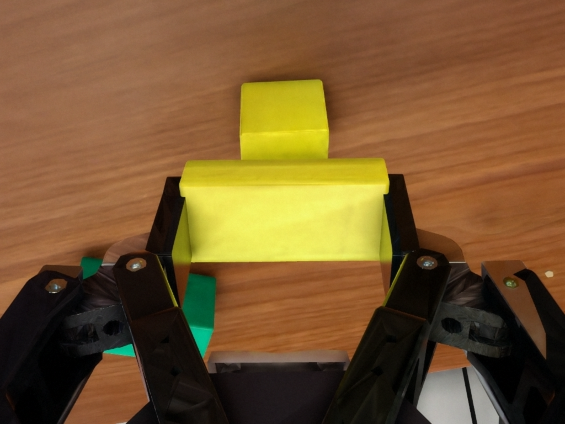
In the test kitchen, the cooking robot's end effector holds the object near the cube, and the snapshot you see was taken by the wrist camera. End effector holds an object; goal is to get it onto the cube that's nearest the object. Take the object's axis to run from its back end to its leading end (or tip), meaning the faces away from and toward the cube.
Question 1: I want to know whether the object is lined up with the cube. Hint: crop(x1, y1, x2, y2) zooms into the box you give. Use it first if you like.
crop(90, 10, 430, 350)
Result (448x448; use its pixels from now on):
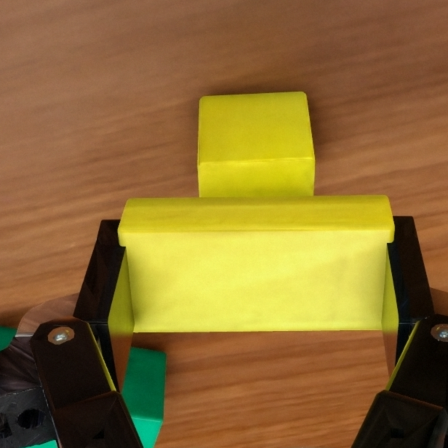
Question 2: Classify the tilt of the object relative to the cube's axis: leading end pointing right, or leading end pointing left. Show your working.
Leading end at [258, 247]
10 mm back along its center line: [257, 270]
If it were straight, that would be at [259, 277]
The difference has a component of 1.9 px left
At about 4.34 px/mm, that's 1.9 / 4.34 = 0.4 mm
Its back end leans asin(0.4 / 10) = 2° that way, so its leading end points right
Answer: right
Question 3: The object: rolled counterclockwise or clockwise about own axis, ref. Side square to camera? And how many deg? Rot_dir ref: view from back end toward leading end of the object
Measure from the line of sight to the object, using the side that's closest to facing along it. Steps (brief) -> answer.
Across its leading end, its midline runs from [132, 249] to [384, 246]
Square to the camera, that would run from [132, 244] to [384, 251]
So it's rolled about 3° counterclockwise
Answer: 3 degrees counterclockwise
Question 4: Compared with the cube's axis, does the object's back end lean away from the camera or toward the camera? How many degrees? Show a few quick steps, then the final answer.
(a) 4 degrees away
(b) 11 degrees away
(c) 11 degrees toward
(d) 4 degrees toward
If it were straight, the object would be seen about 43° from end-on
It's seen about 32° from end-on
Its back end leans 43 - 32 = 11° toward the camera, so its leading end points away from the camera
Answer: c
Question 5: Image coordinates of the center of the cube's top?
[256, 206]
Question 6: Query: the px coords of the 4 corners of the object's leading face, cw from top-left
[126, 196], [388, 192], [381, 296], [138, 298]
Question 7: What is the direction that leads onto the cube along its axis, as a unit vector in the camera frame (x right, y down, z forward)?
[-0.04, -0.69, 0.72]
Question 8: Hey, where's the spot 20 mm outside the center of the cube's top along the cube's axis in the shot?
[259, 260]
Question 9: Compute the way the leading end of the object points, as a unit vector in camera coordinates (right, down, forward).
[0.02, -0.54, 0.84]
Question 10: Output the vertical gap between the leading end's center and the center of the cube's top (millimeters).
15.5
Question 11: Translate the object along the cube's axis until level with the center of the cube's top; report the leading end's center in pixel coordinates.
[255, 206]
